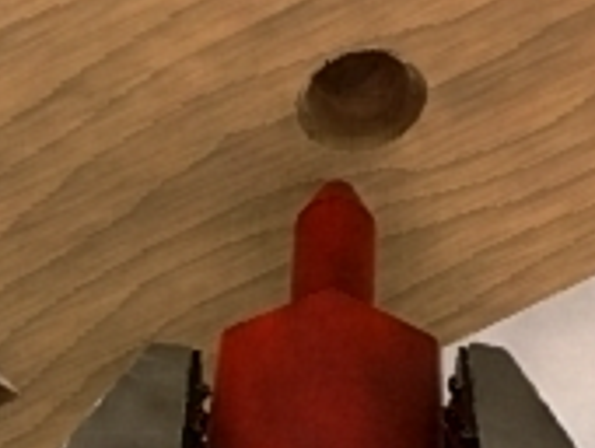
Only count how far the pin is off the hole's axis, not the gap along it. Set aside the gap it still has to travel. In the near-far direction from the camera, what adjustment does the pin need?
Move it nearer the camera.
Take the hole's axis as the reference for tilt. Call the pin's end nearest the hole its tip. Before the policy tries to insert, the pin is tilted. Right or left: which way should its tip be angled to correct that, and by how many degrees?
Left, 11 degrees
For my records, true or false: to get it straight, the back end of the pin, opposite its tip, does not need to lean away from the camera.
False
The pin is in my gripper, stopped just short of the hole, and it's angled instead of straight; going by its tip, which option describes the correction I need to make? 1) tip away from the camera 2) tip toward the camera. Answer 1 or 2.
2
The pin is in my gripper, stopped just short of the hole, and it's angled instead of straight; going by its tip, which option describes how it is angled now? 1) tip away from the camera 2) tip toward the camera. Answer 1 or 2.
1
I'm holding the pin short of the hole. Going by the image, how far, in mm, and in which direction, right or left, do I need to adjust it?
4.1 mm, right
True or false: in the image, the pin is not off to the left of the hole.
False
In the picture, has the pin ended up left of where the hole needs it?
Yes
